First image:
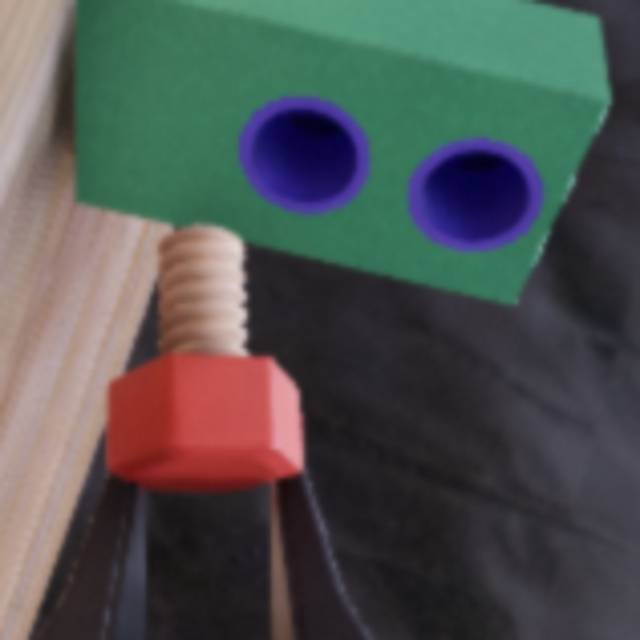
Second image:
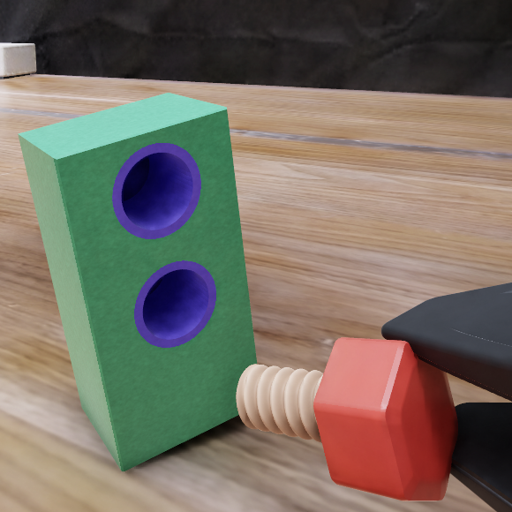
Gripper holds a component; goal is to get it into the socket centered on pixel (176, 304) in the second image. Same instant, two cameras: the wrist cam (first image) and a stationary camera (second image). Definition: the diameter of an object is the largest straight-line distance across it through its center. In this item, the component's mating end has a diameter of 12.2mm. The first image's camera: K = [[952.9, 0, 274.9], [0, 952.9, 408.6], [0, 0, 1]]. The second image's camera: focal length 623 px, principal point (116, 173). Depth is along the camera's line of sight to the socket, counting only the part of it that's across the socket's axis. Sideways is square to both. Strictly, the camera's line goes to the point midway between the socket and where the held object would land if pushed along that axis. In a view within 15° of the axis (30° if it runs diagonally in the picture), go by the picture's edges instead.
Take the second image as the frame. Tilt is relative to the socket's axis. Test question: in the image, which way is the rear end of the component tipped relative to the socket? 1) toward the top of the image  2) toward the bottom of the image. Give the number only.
1
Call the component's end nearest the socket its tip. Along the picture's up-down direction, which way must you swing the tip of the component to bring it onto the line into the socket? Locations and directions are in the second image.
Upward
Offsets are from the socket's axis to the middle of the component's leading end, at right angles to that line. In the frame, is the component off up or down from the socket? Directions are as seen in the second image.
down
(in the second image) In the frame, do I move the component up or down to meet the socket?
up
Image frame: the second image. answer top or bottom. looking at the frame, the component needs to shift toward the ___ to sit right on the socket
top
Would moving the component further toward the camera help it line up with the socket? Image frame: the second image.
Yes
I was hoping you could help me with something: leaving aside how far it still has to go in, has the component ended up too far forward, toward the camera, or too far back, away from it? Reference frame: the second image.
back
